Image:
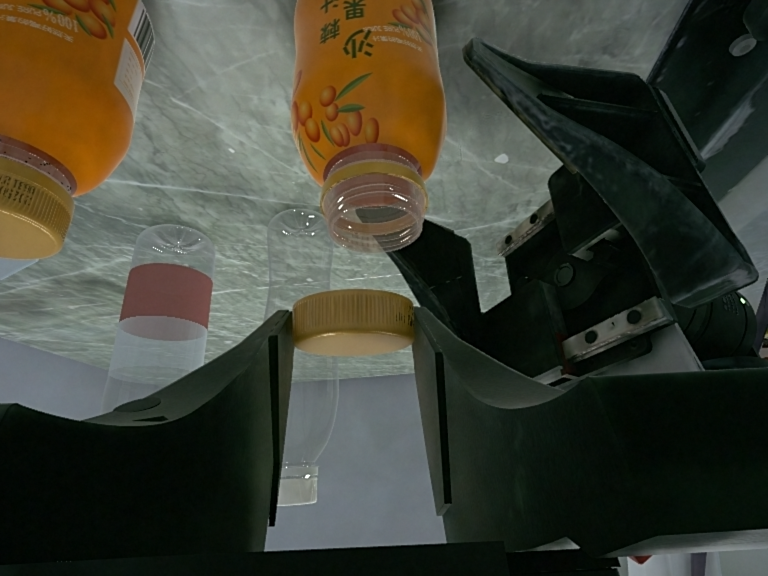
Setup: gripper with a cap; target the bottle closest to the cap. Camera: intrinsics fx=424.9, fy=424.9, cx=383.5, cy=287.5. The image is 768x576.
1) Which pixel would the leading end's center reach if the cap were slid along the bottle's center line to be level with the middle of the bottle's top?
[351, 232]
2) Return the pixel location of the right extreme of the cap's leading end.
[413, 306]
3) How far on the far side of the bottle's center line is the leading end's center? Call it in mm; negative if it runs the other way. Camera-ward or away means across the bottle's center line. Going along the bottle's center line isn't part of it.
0.2
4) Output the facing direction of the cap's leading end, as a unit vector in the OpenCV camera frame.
[-0.04, -0.94, 0.33]
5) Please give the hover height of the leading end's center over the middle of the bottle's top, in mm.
29.7 mm
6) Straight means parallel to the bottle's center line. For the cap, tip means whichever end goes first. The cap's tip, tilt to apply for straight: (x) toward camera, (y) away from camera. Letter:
y
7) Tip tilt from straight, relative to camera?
5° toward the camera.
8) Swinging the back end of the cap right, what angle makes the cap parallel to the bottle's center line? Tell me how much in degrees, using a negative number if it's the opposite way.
1
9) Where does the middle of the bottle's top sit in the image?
[375, 231]
